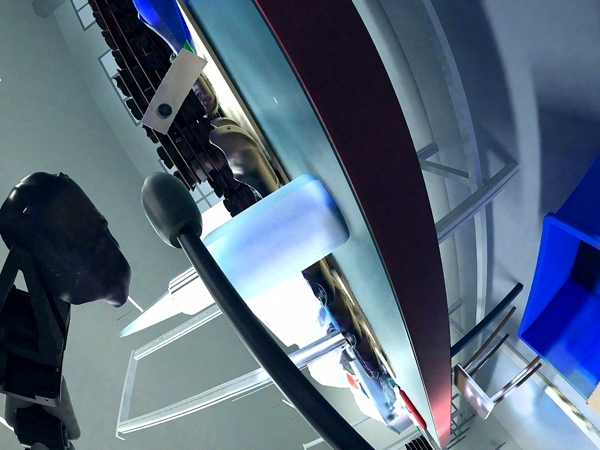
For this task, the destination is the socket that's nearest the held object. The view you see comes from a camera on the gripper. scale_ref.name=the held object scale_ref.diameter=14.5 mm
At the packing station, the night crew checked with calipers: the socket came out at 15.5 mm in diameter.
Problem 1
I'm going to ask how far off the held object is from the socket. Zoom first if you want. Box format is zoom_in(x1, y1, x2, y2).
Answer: zoom_in(0, 70, 250, 320)
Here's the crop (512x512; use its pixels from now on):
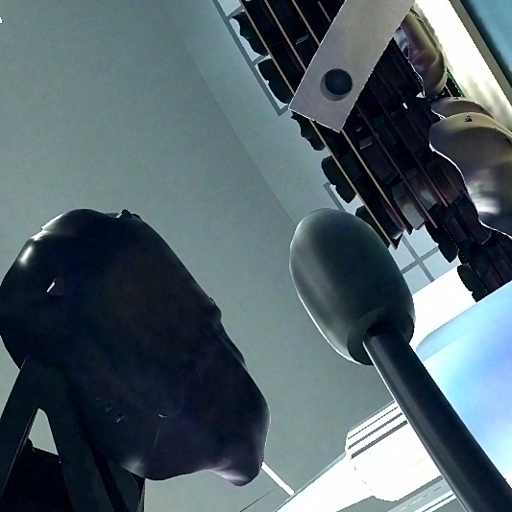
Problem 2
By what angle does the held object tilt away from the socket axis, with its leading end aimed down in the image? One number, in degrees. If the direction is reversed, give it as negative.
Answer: -10
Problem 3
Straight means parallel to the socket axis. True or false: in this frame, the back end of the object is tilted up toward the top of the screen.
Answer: False
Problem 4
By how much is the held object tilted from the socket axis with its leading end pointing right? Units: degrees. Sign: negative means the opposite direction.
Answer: -17
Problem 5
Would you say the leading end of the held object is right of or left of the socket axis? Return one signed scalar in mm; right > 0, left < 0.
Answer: +16.3
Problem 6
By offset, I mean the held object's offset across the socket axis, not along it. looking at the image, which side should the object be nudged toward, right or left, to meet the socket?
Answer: left
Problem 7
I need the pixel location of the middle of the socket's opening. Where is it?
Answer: (336, 84)
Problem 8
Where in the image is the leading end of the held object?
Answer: (322, 234)
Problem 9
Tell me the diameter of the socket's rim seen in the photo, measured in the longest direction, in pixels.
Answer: 33 px
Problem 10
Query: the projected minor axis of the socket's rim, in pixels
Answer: 31 px
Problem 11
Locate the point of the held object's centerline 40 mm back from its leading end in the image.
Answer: (418, 412)
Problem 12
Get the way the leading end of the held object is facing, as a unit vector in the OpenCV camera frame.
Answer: [-0.62, -0.58, 0.53]
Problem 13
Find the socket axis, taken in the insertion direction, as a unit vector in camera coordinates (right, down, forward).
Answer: [-0.37, -0.53, 0.76]
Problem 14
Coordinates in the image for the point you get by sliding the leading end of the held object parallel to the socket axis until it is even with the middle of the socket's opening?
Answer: (369, 79)
